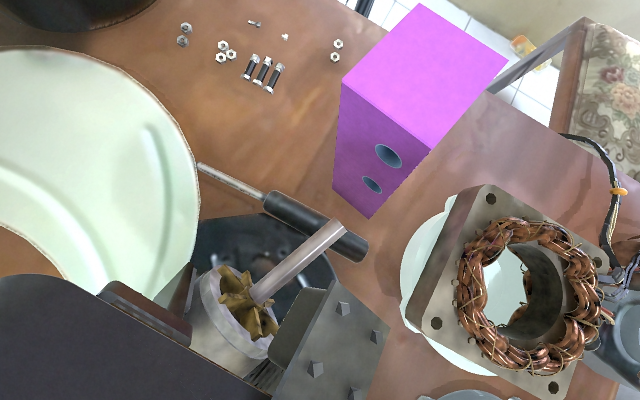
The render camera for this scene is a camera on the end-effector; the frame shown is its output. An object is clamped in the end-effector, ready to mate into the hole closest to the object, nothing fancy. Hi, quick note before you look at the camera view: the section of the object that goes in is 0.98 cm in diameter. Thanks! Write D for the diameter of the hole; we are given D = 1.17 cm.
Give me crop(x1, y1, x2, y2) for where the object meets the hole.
crop(270, 150, 410, 290)
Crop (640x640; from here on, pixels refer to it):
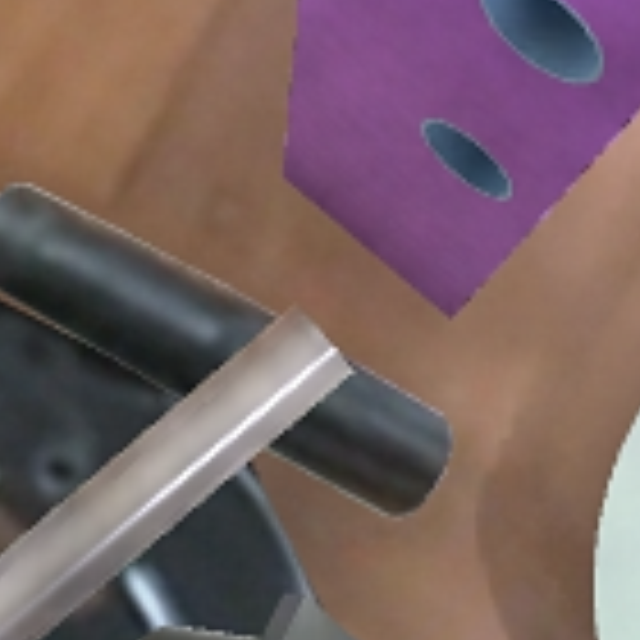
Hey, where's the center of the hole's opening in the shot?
(466, 159)
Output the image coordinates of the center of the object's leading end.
(324, 337)
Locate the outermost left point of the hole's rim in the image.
(425, 124)
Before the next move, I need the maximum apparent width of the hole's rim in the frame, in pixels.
107 px
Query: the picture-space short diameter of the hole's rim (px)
36 px
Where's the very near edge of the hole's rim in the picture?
(478, 145)
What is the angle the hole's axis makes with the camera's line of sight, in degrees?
70.6°
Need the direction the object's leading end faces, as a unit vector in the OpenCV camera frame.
[0.76, -0.65, 0.01]
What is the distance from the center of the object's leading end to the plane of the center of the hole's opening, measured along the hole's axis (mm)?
25 mm
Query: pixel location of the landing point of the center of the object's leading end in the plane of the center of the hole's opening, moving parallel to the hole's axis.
(465, 178)
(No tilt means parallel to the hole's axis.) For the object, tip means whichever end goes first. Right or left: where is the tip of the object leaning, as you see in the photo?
right
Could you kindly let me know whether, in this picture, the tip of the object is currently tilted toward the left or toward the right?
The tip is tilted toward the right.
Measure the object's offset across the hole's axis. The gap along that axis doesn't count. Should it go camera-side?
Yes.
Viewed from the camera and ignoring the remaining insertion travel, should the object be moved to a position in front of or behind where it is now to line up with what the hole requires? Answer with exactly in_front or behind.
in_front
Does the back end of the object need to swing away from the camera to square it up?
No
